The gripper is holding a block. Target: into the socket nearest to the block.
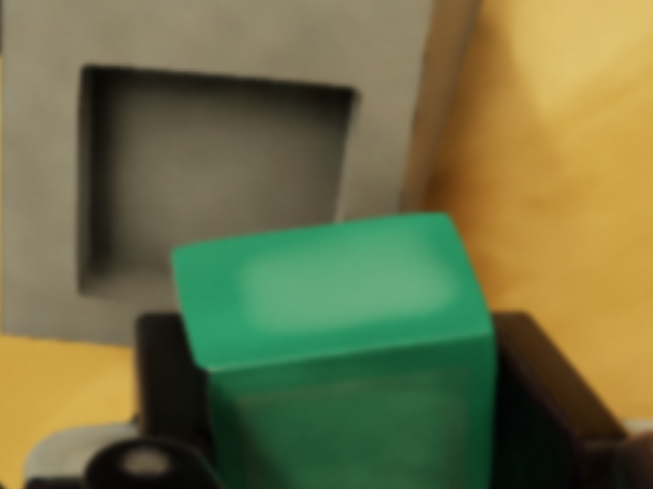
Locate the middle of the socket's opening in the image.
[210, 196]
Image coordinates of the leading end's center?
[315, 323]
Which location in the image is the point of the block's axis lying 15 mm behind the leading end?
[330, 403]
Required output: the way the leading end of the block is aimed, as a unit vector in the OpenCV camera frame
[-0.07, -0.66, 0.75]
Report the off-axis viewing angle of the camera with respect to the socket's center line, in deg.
23°
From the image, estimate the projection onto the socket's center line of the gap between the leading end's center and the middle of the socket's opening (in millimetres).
21 mm
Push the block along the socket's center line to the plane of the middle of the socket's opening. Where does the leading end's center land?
[313, 255]
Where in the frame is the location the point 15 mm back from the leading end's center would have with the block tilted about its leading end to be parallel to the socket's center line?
[316, 382]
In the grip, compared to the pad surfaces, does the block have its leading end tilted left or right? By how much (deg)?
0°
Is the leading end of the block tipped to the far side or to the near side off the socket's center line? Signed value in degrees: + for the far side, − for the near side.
-13
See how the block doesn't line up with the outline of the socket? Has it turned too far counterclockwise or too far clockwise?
counterclockwise
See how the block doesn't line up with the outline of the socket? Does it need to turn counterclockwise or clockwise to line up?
clockwise
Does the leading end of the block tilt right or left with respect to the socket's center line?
left
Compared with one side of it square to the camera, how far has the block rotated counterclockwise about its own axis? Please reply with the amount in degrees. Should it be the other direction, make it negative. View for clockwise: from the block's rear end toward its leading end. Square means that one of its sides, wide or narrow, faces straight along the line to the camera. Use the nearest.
-6
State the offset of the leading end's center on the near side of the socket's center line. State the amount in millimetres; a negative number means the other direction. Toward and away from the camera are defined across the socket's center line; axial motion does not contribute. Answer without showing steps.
-8
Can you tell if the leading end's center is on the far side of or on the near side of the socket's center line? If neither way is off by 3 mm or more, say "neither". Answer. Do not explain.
far side
